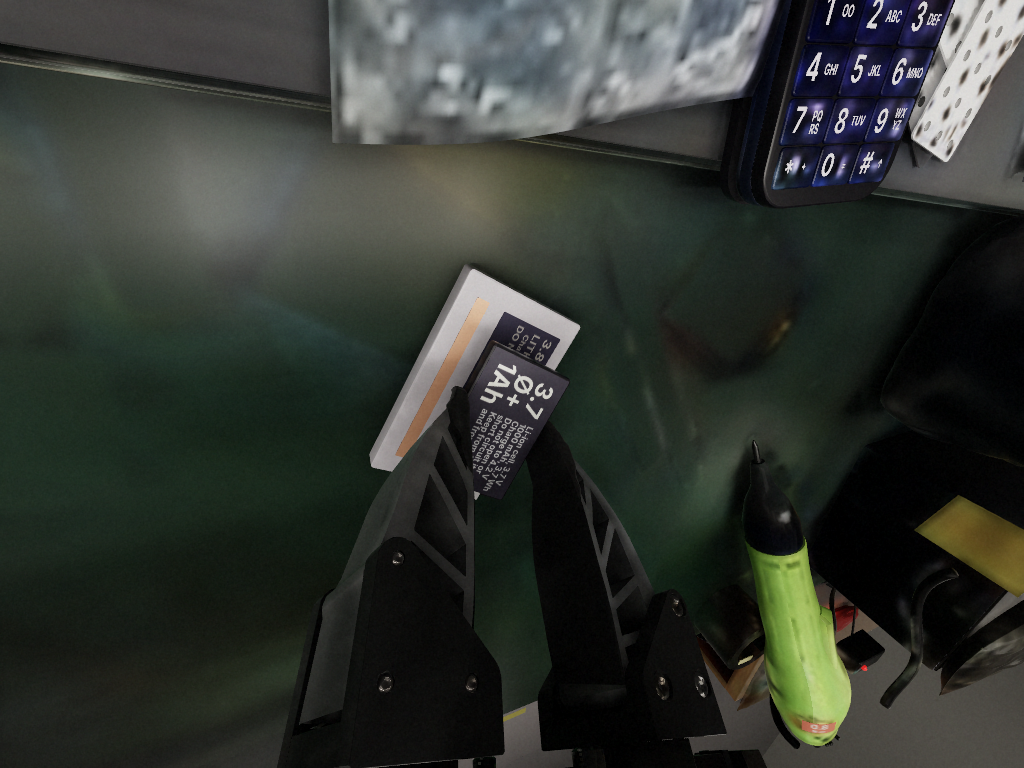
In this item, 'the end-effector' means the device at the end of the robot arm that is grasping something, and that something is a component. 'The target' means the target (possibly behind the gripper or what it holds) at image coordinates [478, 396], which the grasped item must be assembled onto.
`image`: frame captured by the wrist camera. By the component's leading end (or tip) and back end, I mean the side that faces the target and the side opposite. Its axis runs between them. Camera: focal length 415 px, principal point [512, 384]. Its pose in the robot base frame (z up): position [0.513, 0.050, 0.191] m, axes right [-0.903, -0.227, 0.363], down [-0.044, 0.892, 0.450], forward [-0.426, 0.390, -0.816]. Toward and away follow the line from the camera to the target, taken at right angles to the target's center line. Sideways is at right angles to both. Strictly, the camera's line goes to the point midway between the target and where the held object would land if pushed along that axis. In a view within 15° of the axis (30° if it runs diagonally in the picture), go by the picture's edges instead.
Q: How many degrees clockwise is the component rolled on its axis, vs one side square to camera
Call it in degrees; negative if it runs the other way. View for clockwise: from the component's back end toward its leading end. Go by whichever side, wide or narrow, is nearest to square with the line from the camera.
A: -31
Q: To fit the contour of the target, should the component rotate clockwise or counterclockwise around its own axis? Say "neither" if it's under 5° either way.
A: neither
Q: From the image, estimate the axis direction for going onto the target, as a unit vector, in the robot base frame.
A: [0.00, 0.00, -1.00]
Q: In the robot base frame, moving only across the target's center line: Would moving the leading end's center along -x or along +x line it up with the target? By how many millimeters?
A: 0.0 mm
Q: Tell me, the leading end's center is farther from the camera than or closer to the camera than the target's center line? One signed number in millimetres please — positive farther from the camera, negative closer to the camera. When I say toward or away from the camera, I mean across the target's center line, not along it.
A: +0.2
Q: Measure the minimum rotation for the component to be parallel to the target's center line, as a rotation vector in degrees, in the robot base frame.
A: [-6, -4, 0]
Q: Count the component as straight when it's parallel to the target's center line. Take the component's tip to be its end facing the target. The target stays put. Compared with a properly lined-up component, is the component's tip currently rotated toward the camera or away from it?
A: The tip is rotated 7° away from the camera.
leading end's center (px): [494, 422]
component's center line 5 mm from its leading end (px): [498, 428]
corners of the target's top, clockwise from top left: [472, 266], [583, 326], [483, 492], [369, 468]
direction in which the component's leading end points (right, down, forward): [-0.33, -0.35, 0.88]
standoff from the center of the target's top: 19.1 mm
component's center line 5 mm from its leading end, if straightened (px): [499, 430]
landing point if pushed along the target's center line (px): [478, 396]
